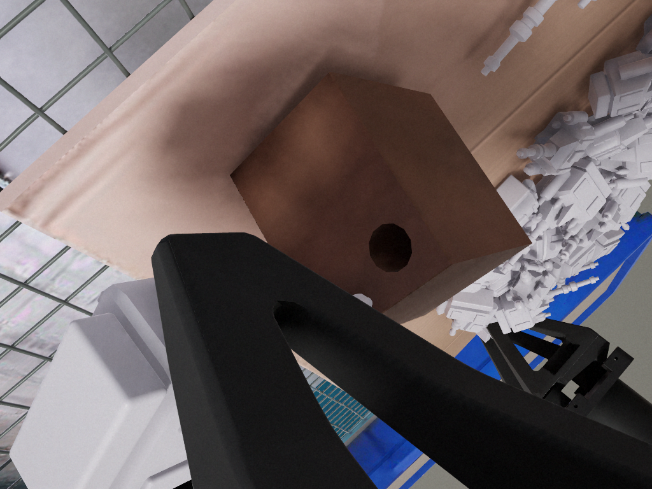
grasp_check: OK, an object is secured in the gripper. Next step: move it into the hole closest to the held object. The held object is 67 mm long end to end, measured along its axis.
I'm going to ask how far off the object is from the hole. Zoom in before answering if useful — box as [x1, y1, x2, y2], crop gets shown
[250, 180, 490, 420]
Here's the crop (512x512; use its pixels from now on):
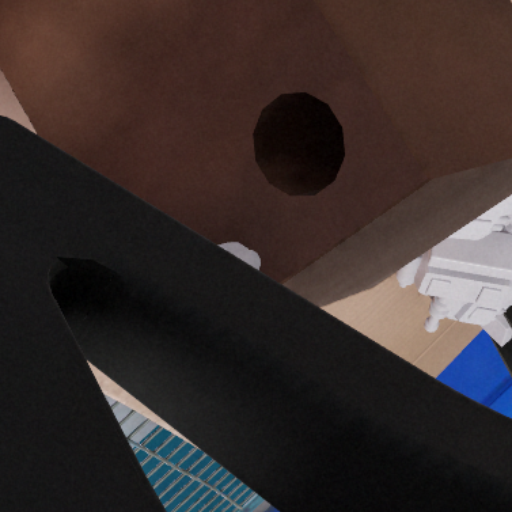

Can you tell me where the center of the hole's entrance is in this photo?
(298, 144)

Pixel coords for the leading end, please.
(250, 261)

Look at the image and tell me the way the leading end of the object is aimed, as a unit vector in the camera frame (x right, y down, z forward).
[0.59, -0.09, 0.80]

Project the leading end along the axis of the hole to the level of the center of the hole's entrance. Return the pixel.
(308, 244)

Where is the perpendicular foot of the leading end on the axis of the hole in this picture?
(239, 155)

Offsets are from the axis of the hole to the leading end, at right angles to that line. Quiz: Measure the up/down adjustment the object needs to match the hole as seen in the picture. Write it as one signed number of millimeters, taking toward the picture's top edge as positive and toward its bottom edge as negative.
+9.5 mm

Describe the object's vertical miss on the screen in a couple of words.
Too far down
